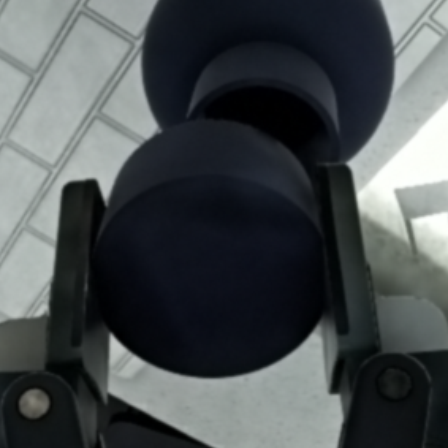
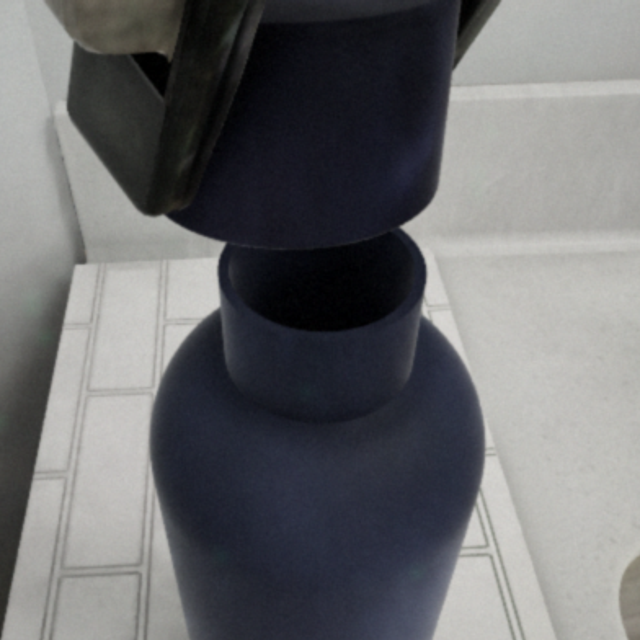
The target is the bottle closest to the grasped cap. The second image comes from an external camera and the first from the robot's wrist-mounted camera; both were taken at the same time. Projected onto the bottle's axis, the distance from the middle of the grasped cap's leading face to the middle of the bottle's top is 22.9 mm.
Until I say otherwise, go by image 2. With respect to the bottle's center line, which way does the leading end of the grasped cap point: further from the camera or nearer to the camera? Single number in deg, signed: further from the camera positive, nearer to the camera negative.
-9
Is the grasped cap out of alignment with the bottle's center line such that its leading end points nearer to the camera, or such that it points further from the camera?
Nearer
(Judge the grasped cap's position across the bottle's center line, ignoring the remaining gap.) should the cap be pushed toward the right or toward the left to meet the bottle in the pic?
toward the right
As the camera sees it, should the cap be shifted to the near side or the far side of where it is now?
the far side
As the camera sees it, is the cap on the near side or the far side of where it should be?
the near side
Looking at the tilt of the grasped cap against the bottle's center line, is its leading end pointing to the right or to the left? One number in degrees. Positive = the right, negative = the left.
0
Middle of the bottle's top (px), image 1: (260, 150)
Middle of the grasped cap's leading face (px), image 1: (212, 214)
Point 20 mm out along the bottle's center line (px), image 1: (255, 198)
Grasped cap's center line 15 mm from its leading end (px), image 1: (211, 251)
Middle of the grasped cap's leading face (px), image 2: (291, 179)
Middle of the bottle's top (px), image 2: (321, 265)
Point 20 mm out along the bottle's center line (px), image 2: (324, 168)
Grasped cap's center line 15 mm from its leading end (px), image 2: (291, 78)
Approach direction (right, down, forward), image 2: [0.03, 0.71, 0.71]
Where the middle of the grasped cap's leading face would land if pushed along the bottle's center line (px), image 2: (291, 293)
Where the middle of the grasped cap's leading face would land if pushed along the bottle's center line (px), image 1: (222, 158)
